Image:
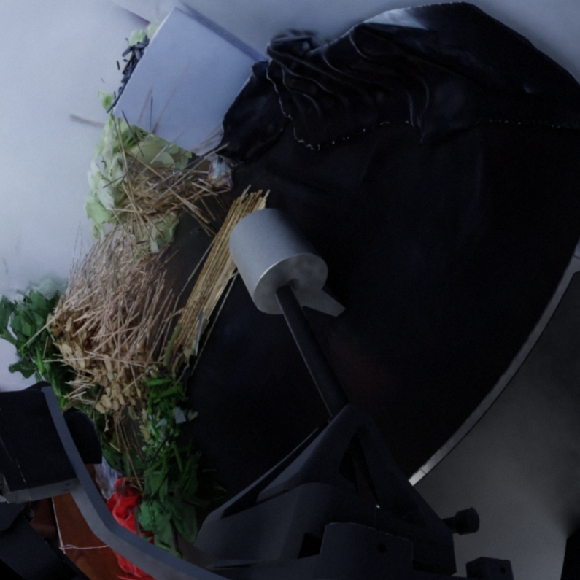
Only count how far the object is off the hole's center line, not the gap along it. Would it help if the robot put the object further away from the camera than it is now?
Yes
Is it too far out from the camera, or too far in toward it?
Too far in toward the camera, 7.1 mm.
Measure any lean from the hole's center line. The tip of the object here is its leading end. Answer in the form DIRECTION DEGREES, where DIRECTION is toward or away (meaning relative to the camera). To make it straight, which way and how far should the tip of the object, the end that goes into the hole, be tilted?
toward 3
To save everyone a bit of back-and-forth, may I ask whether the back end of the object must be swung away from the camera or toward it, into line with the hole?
Away
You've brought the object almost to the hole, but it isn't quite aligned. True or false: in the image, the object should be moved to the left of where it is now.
False
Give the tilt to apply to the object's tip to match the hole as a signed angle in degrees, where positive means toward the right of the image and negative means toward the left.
-5°
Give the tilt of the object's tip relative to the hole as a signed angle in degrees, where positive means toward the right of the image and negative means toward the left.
+5°
